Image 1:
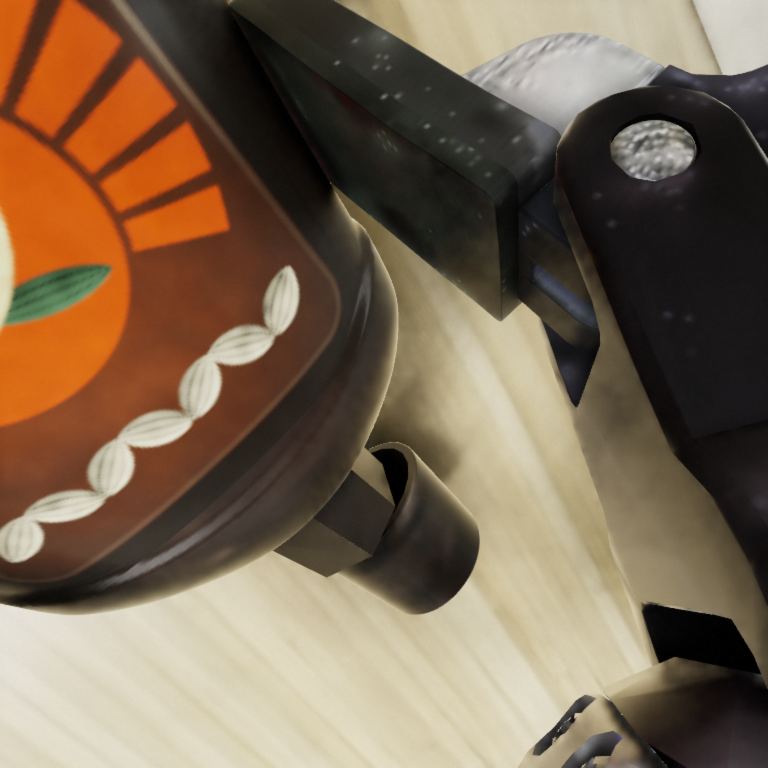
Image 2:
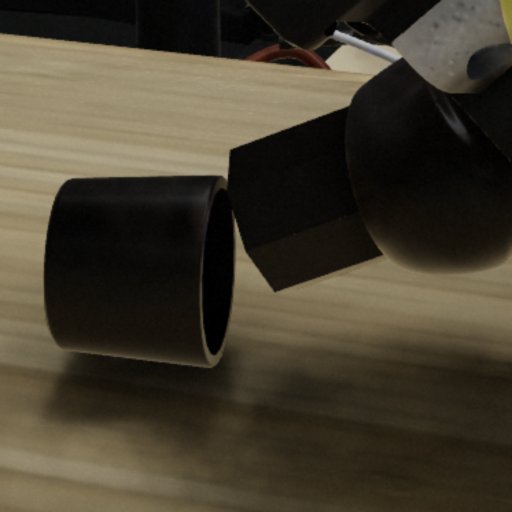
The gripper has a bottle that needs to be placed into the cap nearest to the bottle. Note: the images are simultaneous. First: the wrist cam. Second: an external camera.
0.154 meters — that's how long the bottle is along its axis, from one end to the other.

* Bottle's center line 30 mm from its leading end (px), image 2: [430, 160]
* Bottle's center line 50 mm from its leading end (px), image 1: [153, 383]
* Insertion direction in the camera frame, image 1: [0.65, 0.63, 0.42]
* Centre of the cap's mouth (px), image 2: [218, 271]
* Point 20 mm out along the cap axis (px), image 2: [339, 277]

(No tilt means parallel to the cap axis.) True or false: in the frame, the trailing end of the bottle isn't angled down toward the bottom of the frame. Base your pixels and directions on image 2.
True

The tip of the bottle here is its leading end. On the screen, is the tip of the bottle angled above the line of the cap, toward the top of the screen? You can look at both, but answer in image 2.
No
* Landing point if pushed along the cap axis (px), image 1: [359, 528]
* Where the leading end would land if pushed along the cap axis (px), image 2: [221, 218]
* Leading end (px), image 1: [336, 510]
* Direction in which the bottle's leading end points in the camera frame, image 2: [-0.86, 0.30, 0.41]

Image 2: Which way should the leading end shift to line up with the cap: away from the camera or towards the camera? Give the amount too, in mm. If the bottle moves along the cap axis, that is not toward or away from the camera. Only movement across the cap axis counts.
Towards, 0.3 mm
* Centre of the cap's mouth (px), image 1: [360, 499]
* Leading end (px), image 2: [263, 220]

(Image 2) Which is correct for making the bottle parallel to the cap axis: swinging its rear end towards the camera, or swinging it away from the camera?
Away
